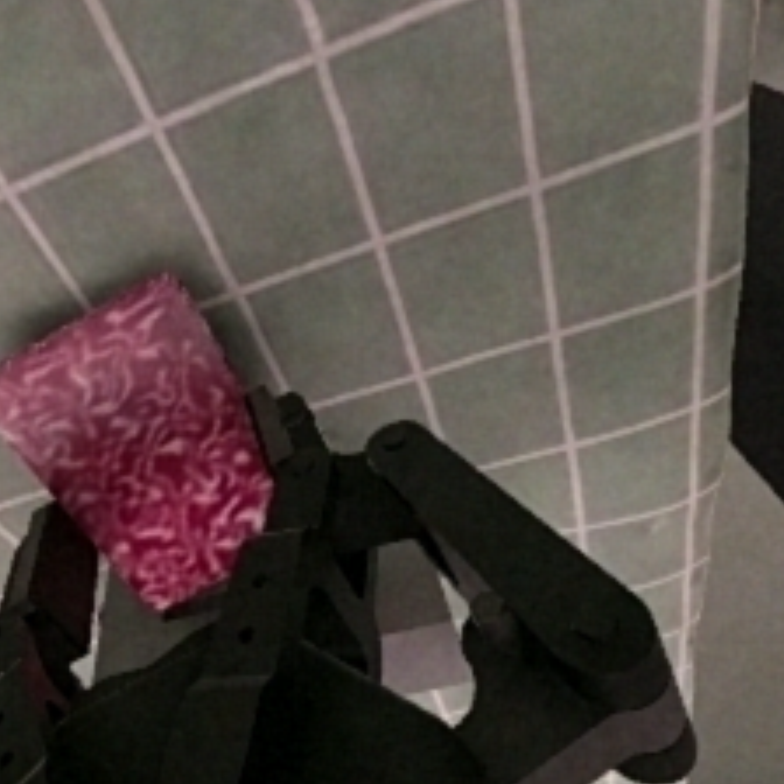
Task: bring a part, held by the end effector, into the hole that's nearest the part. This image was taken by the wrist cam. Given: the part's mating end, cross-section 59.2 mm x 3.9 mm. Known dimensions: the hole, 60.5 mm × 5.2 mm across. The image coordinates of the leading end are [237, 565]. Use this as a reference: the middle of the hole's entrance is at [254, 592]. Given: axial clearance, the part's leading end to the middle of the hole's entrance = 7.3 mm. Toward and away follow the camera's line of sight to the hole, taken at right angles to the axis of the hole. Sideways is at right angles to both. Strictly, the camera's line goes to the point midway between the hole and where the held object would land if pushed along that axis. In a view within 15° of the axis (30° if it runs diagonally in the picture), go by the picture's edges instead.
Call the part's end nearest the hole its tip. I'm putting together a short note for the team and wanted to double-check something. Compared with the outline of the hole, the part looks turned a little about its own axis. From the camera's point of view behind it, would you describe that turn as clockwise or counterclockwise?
Counterclockwise
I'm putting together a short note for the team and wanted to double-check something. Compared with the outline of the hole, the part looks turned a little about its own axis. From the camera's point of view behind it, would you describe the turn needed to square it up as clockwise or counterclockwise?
Clockwise
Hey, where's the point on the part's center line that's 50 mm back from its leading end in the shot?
[149, 443]
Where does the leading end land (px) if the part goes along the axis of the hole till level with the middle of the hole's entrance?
[246, 578]
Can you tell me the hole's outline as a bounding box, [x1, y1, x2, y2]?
[162, 561, 354, 622]
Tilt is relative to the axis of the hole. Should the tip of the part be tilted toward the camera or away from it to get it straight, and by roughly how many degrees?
Away from the camera, 14°
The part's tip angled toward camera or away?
toward
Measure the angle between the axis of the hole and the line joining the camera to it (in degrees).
35 degrees
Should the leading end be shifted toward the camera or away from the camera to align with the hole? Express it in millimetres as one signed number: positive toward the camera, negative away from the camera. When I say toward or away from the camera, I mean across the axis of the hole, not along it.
+5.8
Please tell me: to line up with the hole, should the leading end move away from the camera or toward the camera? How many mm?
toward, 5.8 mm
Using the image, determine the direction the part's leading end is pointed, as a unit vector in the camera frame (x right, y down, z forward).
[0.48, 0.79, 0.38]
